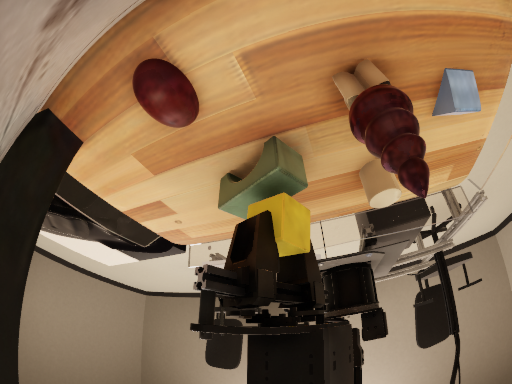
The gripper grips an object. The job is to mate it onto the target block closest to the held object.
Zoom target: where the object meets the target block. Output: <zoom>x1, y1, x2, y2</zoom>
<zoom>200, 130, 420, 350</zoom>
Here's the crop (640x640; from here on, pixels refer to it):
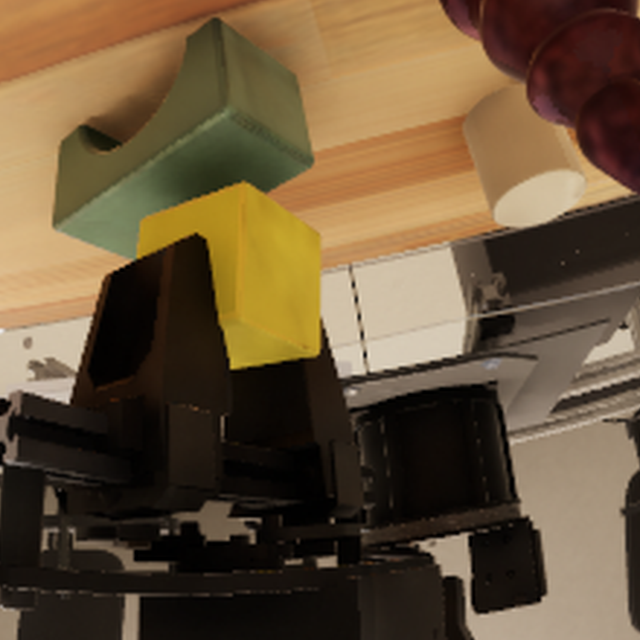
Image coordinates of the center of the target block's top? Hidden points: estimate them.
[175, 201]
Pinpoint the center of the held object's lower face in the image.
[232, 224]
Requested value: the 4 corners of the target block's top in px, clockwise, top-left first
[49, 231], [226, 108], [318, 167], [139, 266]
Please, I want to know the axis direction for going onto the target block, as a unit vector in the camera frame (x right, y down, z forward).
[-0.02, -0.82, 0.57]
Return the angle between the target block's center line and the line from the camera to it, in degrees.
57
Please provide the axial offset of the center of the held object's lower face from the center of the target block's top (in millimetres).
8.8
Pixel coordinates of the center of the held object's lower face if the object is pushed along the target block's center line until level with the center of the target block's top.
[229, 191]
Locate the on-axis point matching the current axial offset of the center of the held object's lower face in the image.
[176, 234]
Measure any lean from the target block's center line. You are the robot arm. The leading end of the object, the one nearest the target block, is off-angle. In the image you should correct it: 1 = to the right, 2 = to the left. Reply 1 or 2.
2
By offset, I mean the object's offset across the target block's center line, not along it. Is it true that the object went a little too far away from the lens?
No
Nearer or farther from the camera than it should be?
nearer
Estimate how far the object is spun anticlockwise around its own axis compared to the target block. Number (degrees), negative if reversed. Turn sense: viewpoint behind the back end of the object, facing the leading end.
-5
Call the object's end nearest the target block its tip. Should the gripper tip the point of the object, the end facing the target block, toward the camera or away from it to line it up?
Away from it
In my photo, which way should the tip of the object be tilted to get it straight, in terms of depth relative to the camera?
Away from the camera
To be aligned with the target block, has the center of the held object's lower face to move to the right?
no
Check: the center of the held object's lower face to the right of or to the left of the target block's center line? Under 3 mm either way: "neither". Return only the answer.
right
